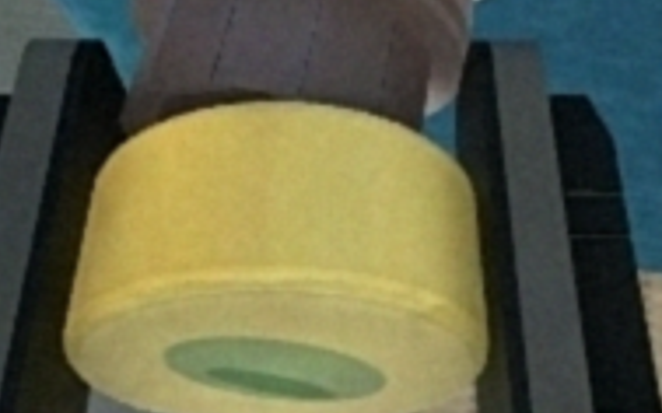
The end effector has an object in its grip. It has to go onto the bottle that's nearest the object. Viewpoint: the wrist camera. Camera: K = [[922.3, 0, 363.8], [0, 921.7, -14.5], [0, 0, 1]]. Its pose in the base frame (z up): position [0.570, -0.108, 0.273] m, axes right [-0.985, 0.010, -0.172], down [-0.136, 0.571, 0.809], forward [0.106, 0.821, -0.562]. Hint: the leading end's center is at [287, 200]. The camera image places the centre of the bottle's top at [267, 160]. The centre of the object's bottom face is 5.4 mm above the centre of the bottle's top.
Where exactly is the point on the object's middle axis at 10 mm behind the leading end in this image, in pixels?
[282, 290]
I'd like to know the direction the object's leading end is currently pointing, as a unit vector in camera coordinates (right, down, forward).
[-0.01, -0.76, 0.65]
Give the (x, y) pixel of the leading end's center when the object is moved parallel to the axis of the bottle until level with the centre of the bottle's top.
[297, 154]
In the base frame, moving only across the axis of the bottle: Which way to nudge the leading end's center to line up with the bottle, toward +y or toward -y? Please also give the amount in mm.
2.9 mm +y
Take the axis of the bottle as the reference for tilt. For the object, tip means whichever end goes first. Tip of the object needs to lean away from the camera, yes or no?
No
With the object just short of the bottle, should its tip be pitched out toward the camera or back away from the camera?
Out toward the camera
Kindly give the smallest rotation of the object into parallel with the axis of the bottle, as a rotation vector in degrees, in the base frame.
[-6, 10, 0]
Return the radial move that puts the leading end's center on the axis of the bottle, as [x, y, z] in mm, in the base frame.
[3.8, 2.9, 0.0]
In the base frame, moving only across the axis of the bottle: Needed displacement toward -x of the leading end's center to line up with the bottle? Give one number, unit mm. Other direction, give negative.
-3.8
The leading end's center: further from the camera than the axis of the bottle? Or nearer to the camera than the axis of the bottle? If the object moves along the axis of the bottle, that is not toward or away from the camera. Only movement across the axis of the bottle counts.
Nearer
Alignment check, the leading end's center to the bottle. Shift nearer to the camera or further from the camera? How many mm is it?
3.6 mm further
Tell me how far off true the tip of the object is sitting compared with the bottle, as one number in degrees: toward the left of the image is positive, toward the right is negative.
9°
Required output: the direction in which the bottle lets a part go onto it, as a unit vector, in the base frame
[0.00, 0.00, -1.00]
